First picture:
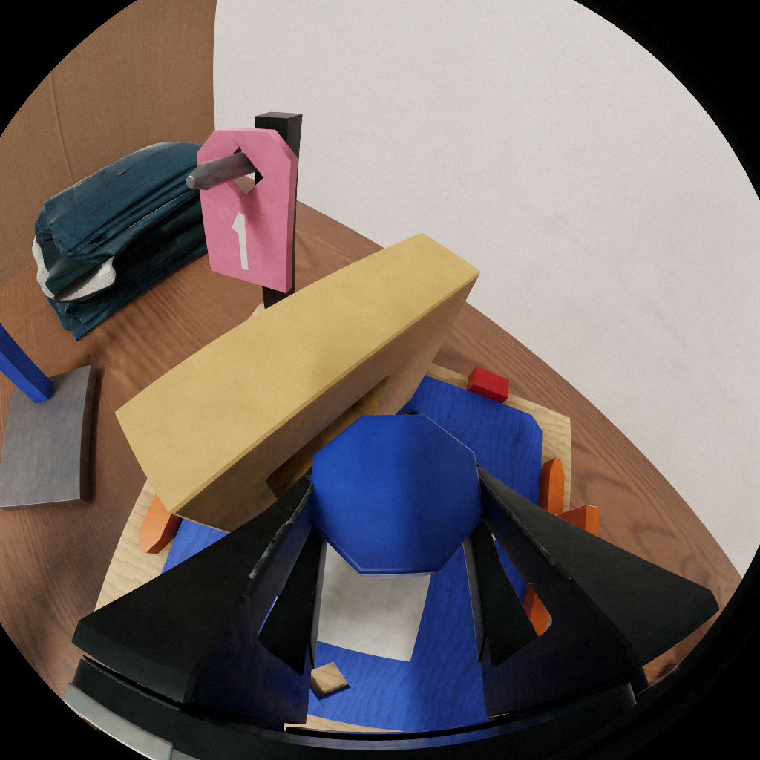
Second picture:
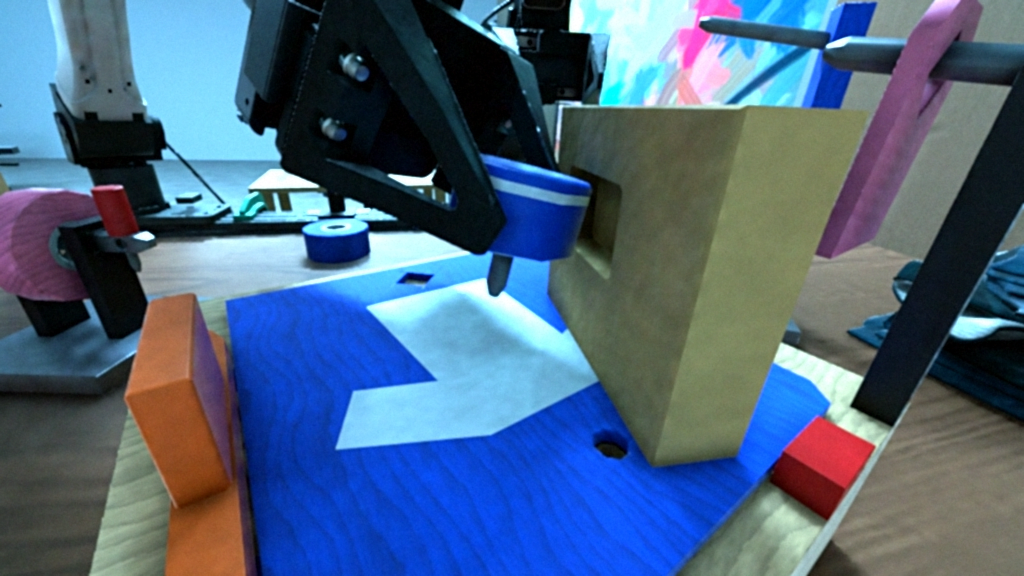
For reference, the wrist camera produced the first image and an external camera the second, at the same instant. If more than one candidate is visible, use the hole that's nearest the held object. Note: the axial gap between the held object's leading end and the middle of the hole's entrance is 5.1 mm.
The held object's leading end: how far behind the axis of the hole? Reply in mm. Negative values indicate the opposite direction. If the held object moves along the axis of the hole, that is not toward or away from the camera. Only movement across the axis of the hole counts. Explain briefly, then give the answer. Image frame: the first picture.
The first picture: leading end at (342, 452), hole at (330, 440)
The second picture: leading end at (574, 217), hole at (587, 217)
Let g be the gap along the axis, d the offset away from the first picture's camera, and s the offset to the right in the first picture
s ≈ -0.1 mm
In the first picture it looks 5.0 mm out along the axis: 0.97 g + 0.22 d = 5.0
In the second picture it looks 0.3 mm across the axis (down is positive): 1.0 d - 0.03 s = 0.3
Solving: g = 5.1 mm, d = 0.3 mm
Final answer: +0.3
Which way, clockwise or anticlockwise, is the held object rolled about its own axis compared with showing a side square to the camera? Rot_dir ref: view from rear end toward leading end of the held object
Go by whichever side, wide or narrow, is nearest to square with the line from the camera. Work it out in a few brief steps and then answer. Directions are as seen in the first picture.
Across its leading end, its midline runs from (316, 474) to (366, 431)
Square to the camera, that would run from (318, 476) to (365, 428)
So it's rolled about 14° clockwise
Final answer: clockwise
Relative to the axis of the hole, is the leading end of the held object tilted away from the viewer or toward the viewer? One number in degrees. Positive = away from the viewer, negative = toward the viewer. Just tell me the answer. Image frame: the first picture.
+12
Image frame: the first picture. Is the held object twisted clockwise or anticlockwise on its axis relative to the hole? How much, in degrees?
anticlockwise, 3°
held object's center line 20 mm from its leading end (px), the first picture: (389, 495)
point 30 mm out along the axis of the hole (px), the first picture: (401, 507)
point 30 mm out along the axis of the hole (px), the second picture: (506, 217)
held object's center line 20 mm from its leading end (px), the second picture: (521, 205)
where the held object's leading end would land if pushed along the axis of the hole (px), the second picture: (587, 217)
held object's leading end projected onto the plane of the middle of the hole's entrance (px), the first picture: (330, 441)
